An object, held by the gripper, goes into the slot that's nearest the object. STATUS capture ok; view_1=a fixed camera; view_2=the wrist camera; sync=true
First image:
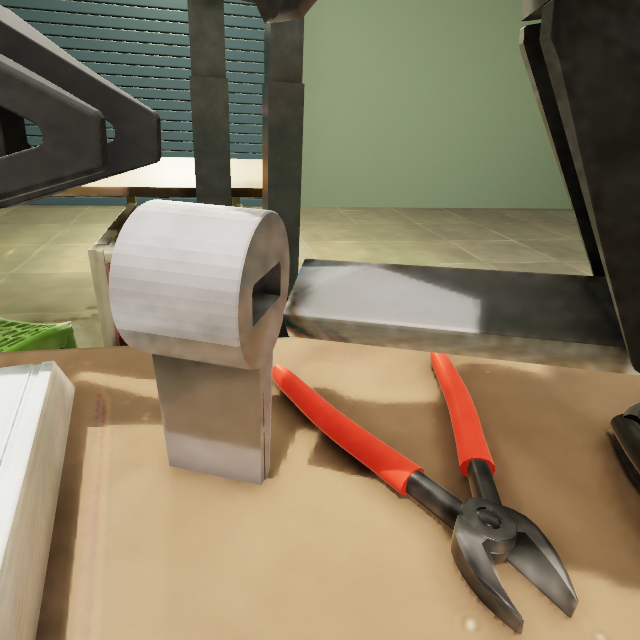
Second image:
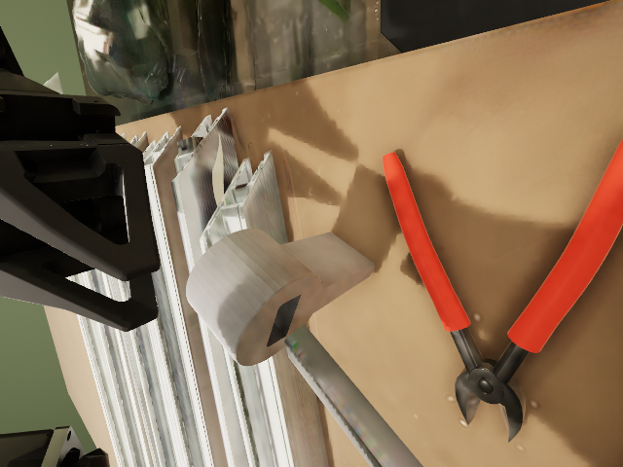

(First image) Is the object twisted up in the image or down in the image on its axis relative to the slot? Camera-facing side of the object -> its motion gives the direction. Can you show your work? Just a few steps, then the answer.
Across its leading end, its midline runs from [285, 326] to [307, 267]
Matched to the slot, that would run from [282, 309] to [309, 282]
So it's rolled about 27° down in the image
Answer: down

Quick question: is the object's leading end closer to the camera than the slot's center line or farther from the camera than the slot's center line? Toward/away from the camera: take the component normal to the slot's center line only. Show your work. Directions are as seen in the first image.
The first image: leading end at [297, 295], slot at [267, 291]
The second image: leading end at [295, 341], slot at [283, 321]
Let g be the gap along the axis, d the offset away from the first image's camera, and s the offset downward in the first image
s ≈ -0.1 mm
In the first image it looks 8.9 mm out along the axis: 0.95 g + 0.3 d = 8.9
In the second image it looks -2.0 mm across the axis (right is positive): 0.87 d + 0.49 s = -2.0
Solving: g = 10.1 mm, d = -2.2 mm
Answer: closer

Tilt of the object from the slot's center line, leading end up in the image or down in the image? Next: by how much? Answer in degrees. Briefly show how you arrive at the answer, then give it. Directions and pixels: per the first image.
Leading end at [297, 295]
50 mm back along its center line: [469, 309]
If it were straight, that would be at [467, 317]
The difference has a component of 7.5 px up in the image
At about 3.59 px/mm, that's 7.5 / 3.59 = 2.1 mm
Its back end leans asin(2.1 / 50) = 2° that way, so its leading end points down in the image
Answer: 2 deg down

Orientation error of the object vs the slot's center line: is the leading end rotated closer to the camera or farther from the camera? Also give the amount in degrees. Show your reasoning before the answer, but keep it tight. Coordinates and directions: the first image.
Leading end at [297, 295]
50 mm back along its center line: [469, 309]
If it were straight, that would be at [467, 317]
The difference has a component of 2.0 px closer to the camera
At about 0.46 px/mm, that's 2.0 / 0.46 = 4.3 mm
Its back end leans asin(4.3 / 50) = 5° that way, so its leading end points farther from the camera
Answer: 5 deg farther
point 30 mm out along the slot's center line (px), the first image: [362, 303]
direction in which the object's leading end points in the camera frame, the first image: [-0.96, -0.09, 0.27]
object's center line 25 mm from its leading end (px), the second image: [335, 392]
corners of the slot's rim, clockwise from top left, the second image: [279, 305], [301, 294], [286, 336], [265, 348]
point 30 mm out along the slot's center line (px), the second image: [333, 373]
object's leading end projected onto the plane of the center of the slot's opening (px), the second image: [280, 325]
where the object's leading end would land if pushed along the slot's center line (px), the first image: [265, 290]

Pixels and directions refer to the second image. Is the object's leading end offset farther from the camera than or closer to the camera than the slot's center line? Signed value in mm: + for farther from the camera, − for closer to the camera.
1.0
